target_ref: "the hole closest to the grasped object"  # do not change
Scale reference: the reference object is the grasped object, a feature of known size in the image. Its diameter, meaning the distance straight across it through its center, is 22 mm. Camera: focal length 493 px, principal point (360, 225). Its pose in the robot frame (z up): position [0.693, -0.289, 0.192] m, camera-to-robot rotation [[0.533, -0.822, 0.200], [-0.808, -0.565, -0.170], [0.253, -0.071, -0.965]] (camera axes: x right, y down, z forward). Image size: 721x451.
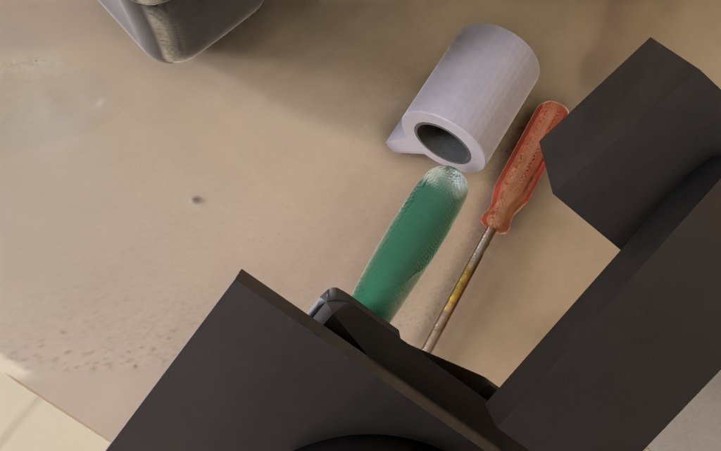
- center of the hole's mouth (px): (442, 143)
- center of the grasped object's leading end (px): (455, 171)
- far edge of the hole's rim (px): (436, 154)
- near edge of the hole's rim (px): (448, 132)
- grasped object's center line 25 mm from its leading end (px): (426, 218)
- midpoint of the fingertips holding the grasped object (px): (349, 336)
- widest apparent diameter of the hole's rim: 58 px
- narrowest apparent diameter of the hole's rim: 25 px
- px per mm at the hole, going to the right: 2.3
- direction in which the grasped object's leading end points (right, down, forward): [0.53, -0.80, 0.30]
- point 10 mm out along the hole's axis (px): (430, 162)
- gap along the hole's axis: 8 mm
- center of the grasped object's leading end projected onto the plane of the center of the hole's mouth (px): (463, 157)

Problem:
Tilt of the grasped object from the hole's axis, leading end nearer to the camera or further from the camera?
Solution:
further

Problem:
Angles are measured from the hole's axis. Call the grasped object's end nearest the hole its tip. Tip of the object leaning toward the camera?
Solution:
No

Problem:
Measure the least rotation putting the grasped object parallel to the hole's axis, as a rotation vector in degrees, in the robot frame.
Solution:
[0, -6, 1]

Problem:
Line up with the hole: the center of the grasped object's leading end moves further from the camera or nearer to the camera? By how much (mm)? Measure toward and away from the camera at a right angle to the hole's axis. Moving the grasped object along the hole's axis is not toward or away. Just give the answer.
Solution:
0 mm

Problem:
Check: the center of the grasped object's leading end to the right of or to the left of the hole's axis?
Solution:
right

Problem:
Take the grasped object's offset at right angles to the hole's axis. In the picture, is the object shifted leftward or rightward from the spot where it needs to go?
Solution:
It's shifted rightward.
